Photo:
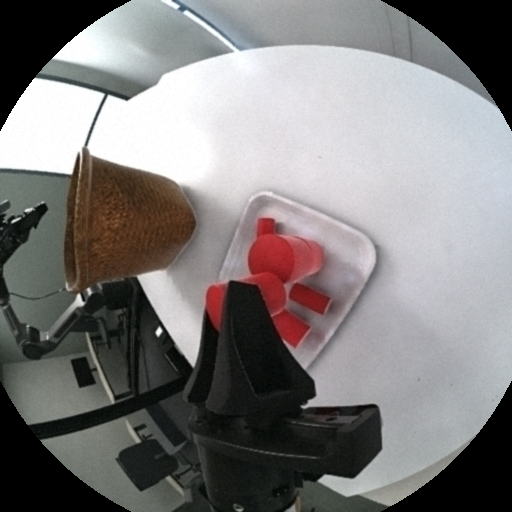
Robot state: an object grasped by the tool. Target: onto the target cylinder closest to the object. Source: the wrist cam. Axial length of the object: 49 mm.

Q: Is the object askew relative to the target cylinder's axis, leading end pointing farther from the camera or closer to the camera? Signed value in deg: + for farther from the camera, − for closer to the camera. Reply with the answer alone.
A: -15

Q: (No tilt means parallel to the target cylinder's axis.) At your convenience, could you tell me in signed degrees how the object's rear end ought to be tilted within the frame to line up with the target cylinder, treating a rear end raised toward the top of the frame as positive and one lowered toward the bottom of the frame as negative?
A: +3°

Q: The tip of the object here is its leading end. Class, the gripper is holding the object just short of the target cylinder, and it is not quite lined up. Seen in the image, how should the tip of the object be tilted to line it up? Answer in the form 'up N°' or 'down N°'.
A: down 3°

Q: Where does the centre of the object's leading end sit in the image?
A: [270, 293]

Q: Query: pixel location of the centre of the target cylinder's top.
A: [269, 260]

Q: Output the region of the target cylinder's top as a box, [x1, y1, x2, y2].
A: [247, 233, 293, 287]

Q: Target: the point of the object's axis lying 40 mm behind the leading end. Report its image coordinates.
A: [229, 307]

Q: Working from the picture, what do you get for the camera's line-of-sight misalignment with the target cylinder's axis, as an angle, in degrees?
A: 30 degrees

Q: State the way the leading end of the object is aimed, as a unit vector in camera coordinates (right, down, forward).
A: [0.74, -0.12, 0.67]

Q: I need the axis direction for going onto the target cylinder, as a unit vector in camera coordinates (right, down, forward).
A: [0.56, -0.01, 0.83]

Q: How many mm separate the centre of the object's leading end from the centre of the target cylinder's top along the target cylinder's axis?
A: 5.4 mm

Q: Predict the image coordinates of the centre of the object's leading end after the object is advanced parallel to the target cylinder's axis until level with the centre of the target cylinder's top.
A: [273, 292]

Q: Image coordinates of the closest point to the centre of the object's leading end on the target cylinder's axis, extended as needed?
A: [265, 261]
